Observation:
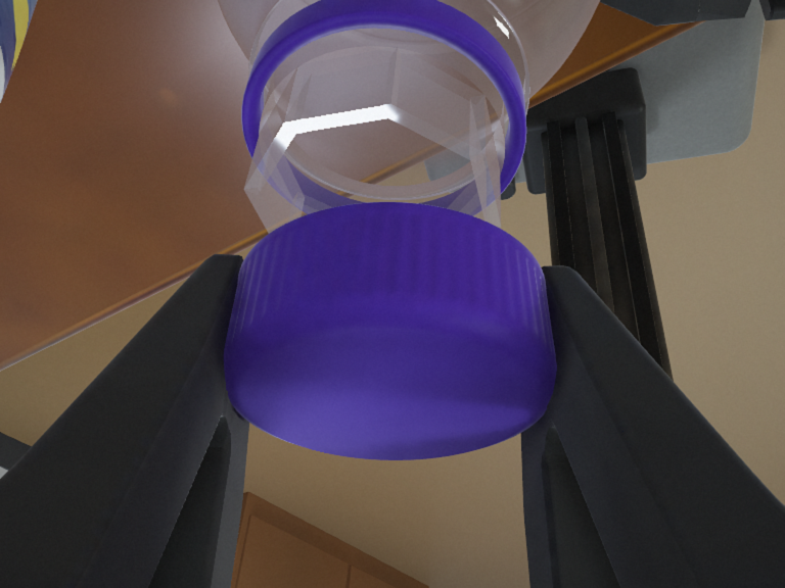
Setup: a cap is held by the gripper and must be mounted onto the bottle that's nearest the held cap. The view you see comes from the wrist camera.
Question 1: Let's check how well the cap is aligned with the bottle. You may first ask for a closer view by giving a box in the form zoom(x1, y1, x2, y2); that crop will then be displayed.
zoom(180, 20, 640, 480)
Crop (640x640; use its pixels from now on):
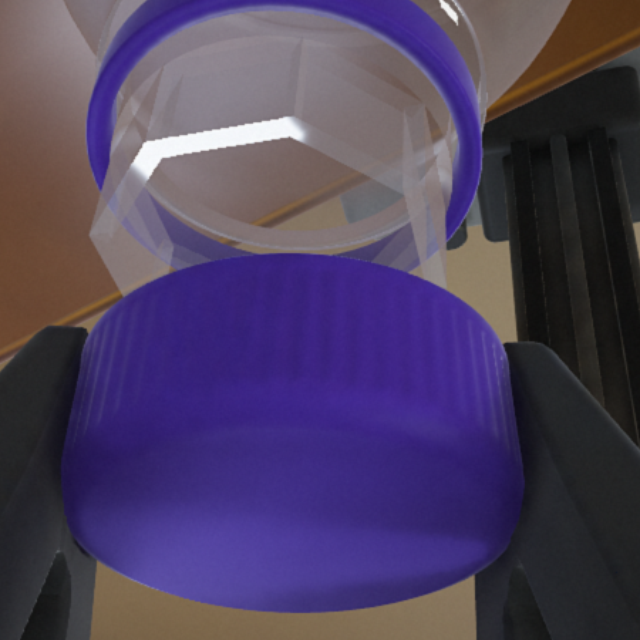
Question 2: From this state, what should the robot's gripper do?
Tilt the cap's tail end 3 degrees to the left and 5 degrees nearer to the camera, pivoting on its leading end. Move the cap 3 mm to the left and 7 mm nearer to the camera. Then guide it straight on.
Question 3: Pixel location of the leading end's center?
[294, 387]
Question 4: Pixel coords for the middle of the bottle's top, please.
[269, 262]
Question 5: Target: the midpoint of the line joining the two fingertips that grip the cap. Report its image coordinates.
[292, 389]
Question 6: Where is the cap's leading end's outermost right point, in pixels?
[503, 399]
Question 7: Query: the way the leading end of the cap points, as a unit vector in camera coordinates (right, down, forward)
[0.02, -0.84, 0.55]
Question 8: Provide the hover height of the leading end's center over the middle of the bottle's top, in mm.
5 mm
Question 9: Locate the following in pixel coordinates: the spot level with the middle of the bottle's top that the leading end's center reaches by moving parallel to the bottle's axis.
[299, 332]
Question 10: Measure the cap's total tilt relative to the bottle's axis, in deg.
6 degrees
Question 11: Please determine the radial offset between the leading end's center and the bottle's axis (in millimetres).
7 mm
